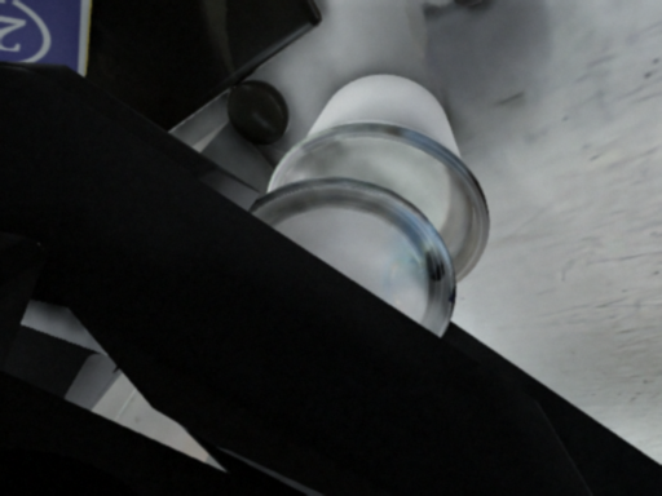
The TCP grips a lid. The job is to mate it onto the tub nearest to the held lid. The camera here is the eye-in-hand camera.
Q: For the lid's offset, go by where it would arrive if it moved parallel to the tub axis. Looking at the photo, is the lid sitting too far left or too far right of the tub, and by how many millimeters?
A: Too far left, 7.3 mm

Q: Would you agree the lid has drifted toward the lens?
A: No

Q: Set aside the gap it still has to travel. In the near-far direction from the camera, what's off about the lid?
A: It's too far from the camera.

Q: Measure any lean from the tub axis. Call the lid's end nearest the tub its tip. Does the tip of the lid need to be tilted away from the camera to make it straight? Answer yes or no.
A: no

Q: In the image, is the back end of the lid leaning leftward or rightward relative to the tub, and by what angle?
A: Rightward, 9°

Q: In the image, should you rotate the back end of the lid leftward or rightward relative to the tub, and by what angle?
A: Leftward, 9°

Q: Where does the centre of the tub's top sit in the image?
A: (369, 233)

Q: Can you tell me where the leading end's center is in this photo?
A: (332, 290)

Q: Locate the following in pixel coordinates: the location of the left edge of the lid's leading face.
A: (218, 264)

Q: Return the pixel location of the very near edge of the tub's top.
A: (402, 129)

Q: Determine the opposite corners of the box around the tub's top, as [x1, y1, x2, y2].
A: [265, 126, 490, 303]

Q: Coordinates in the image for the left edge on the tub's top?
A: (264, 202)

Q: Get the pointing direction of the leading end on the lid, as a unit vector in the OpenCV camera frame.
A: [0.03, -0.40, 0.92]

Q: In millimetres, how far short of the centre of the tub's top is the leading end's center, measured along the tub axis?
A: 30.1 mm

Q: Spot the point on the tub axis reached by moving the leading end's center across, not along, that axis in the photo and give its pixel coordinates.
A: (354, 286)

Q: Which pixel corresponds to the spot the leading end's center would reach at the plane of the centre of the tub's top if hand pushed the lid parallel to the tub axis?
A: (349, 238)
